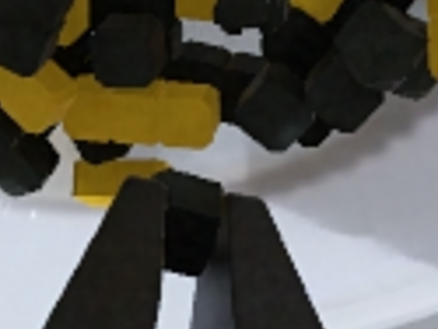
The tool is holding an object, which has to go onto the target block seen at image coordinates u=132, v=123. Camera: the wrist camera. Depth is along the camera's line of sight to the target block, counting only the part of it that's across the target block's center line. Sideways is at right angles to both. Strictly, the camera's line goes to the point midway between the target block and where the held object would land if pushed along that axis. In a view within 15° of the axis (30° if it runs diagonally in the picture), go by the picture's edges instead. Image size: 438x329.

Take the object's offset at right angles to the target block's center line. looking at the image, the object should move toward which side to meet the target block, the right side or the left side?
the left side

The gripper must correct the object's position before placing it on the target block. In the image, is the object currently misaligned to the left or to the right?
To the right

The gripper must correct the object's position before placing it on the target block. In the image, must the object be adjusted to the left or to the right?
To the left

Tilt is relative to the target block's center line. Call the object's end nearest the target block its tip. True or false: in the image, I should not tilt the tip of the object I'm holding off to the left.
True

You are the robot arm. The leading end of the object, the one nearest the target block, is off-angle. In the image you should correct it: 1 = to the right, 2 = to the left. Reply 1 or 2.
1

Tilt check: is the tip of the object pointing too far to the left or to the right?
left

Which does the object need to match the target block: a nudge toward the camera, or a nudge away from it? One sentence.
It needs a nudge away from the camera.
